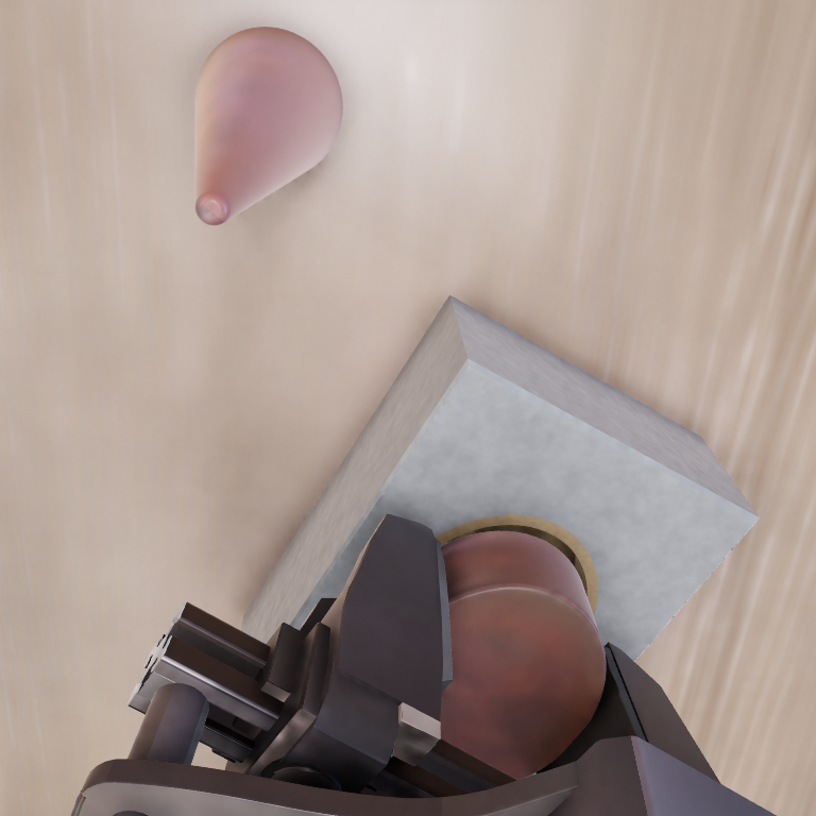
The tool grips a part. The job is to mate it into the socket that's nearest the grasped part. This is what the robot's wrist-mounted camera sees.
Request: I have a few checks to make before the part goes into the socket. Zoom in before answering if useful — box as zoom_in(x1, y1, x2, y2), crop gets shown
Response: zoom_in(230, 340, 700, 810)
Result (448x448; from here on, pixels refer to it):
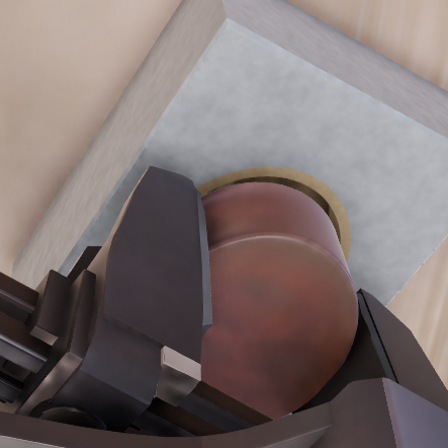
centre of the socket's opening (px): [243, 264]
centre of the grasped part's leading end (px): [238, 276]
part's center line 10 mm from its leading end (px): [242, 310]
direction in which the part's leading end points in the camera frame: [-0.01, -0.36, 0.93]
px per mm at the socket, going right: 5.1
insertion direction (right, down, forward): [-0.05, -0.44, 0.90]
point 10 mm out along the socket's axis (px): [250, 298]
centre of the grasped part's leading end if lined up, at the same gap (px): [251, 304]
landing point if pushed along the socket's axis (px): [230, 237]
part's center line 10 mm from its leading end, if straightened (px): [245, 314]

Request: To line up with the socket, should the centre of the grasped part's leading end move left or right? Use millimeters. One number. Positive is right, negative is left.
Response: +1

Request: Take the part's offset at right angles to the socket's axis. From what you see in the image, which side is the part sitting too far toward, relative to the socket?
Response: The left

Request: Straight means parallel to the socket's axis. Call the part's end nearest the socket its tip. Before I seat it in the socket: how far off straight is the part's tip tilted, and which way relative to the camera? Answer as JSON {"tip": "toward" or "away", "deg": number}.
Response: {"tip": "away", "deg": 5}

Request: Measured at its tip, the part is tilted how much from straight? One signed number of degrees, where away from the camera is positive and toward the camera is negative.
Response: +5°

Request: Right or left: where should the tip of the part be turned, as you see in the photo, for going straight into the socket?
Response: left

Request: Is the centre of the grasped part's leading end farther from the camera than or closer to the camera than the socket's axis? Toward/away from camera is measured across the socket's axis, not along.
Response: closer
